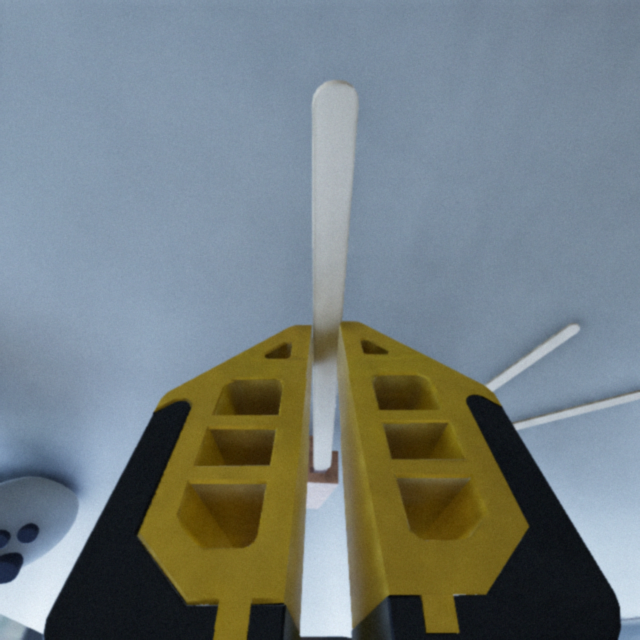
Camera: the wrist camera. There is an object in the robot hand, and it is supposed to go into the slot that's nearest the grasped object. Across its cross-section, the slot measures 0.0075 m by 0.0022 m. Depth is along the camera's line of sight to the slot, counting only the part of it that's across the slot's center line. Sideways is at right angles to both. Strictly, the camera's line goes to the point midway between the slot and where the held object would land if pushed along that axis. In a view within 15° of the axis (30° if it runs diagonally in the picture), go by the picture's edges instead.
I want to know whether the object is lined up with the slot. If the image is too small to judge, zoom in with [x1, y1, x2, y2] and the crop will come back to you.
[290, 410, 390, 510]
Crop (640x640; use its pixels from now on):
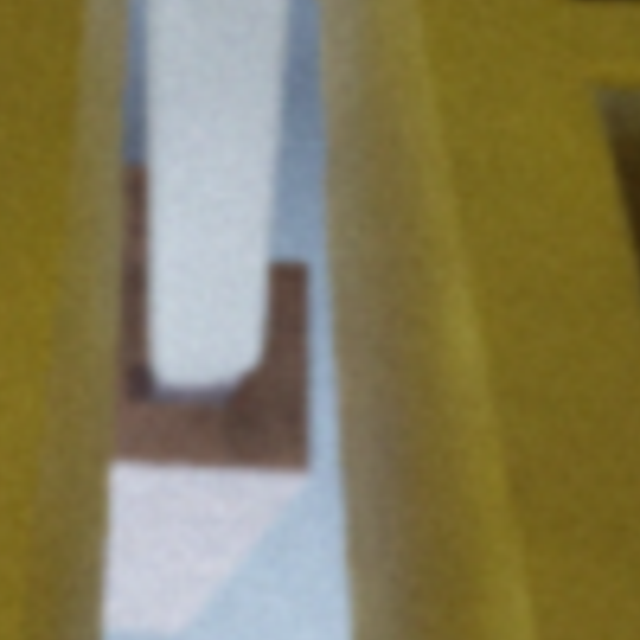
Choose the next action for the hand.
Tilt the object's back end 10° right, pivoting on its leading end. Twist it 9° clockwise, as seen from its back end. Then guide it straight in.
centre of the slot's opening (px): (190, 385)
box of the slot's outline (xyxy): [129, 363, 251, 407]
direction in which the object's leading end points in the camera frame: [-0.01, 0.63, 0.78]
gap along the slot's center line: 4.2 mm
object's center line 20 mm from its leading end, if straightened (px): (262, 280)
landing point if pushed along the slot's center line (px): (195, 391)
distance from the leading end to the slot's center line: 0.4 mm
